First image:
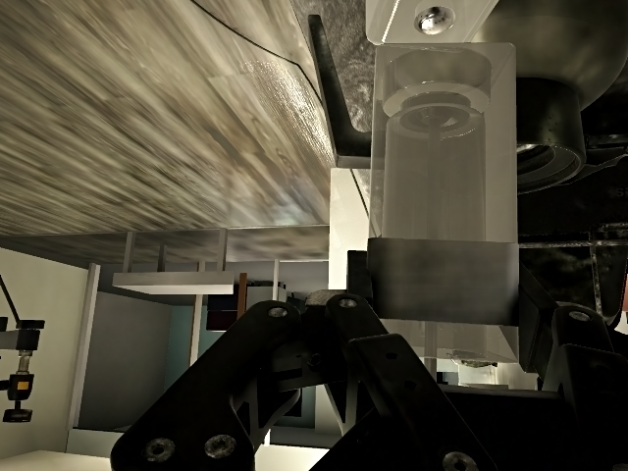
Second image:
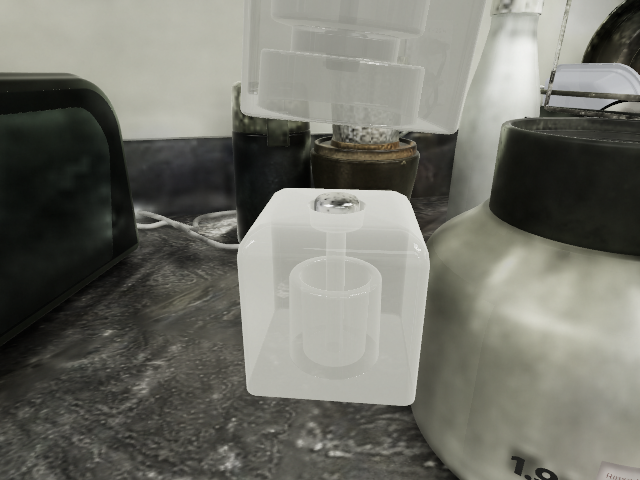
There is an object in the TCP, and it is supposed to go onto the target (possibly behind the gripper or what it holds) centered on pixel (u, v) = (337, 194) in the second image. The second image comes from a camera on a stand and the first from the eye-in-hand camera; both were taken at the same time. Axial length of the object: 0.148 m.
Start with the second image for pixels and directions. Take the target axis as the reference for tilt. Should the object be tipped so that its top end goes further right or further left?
left
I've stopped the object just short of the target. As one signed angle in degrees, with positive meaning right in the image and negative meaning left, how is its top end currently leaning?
6°
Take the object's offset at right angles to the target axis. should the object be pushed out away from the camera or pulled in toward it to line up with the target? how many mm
pushed out away from the camera, 0.7 mm
